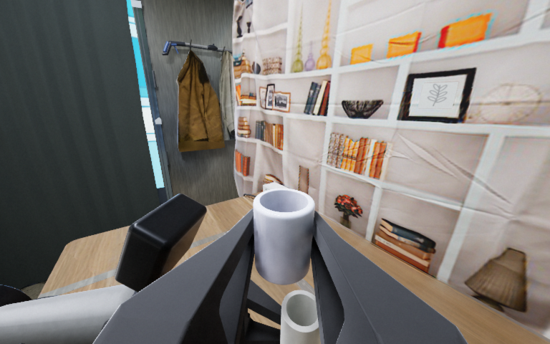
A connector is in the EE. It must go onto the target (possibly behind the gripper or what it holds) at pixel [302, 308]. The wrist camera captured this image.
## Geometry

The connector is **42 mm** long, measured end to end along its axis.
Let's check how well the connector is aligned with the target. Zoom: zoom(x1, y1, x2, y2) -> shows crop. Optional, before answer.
zoom(180, 154, 370, 344)
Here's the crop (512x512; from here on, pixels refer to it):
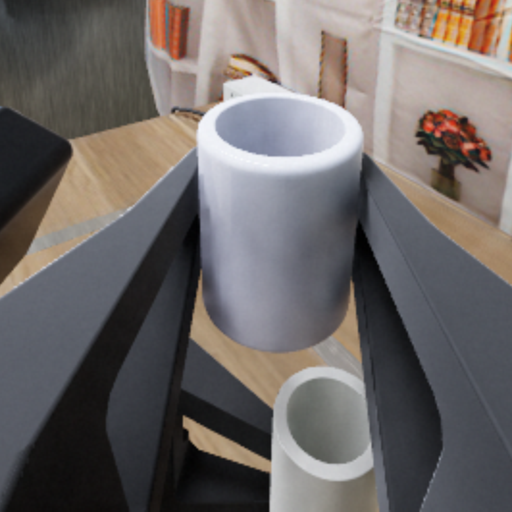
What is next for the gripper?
Move the connector 13.7 mm to the right and 6.2 mm nearer to the camera. Then guide it straight on.
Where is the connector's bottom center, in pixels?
[275, 290]
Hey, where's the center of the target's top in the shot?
[329, 416]
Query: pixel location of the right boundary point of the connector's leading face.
[349, 298]
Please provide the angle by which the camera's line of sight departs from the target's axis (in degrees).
37 degrees
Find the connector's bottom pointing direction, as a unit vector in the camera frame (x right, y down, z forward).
[-0.01, 0.95, 0.31]
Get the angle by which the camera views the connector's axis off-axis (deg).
46 degrees
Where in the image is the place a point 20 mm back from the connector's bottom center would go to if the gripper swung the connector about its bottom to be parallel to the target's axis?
[277, 215]
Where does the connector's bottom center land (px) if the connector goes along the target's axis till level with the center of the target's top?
[272, 383]
